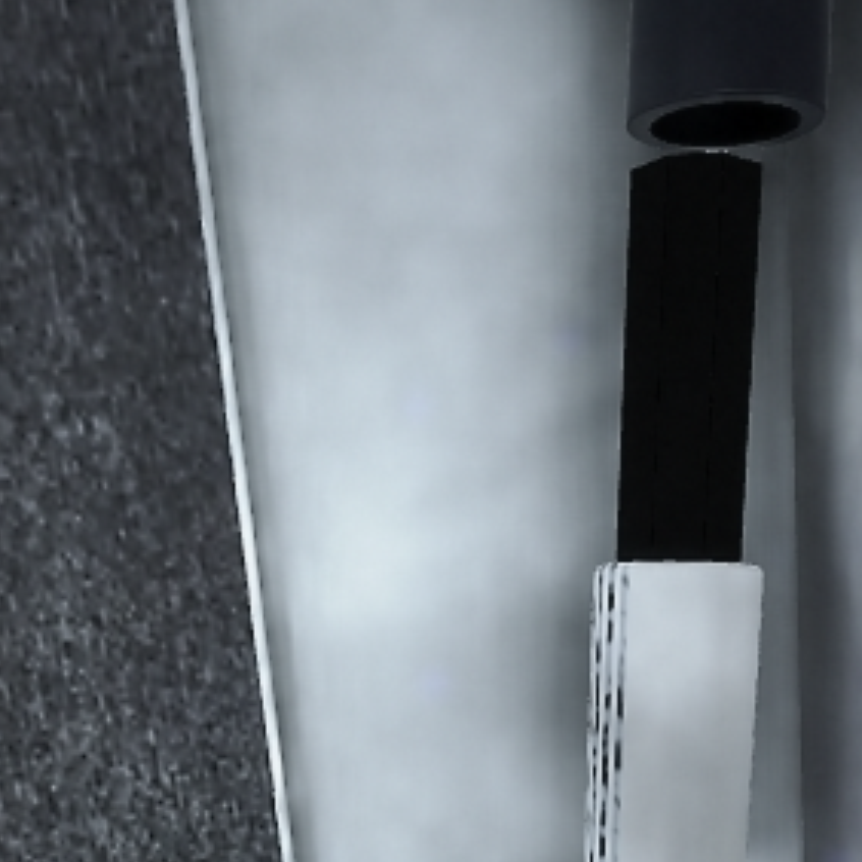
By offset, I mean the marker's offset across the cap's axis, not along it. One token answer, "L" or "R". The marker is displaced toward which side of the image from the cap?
L

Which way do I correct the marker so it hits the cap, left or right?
right

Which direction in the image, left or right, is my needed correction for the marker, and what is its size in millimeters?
Right, 2.7 mm

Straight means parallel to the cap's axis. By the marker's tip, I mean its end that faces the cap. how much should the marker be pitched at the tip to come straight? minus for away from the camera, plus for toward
+4.2°

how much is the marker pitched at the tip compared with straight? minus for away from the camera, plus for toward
-4.2°

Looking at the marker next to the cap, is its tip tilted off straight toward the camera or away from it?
Its tip is tilted off away from the camera.

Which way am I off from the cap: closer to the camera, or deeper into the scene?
Closer to the camera.

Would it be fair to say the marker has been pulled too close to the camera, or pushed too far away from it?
pulled

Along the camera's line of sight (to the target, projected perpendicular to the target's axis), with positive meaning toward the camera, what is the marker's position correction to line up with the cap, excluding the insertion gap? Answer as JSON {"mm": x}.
{"mm": -2.7}
